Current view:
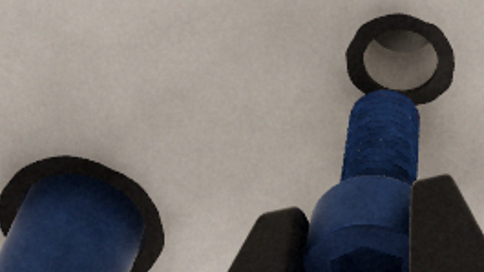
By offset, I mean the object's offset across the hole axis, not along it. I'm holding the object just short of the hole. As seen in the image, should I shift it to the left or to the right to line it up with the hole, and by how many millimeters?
To the right, 1.4 mm
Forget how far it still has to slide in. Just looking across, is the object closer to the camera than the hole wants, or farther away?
farther away
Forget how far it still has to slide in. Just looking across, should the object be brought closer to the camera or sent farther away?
closer
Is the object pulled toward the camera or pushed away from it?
pushed
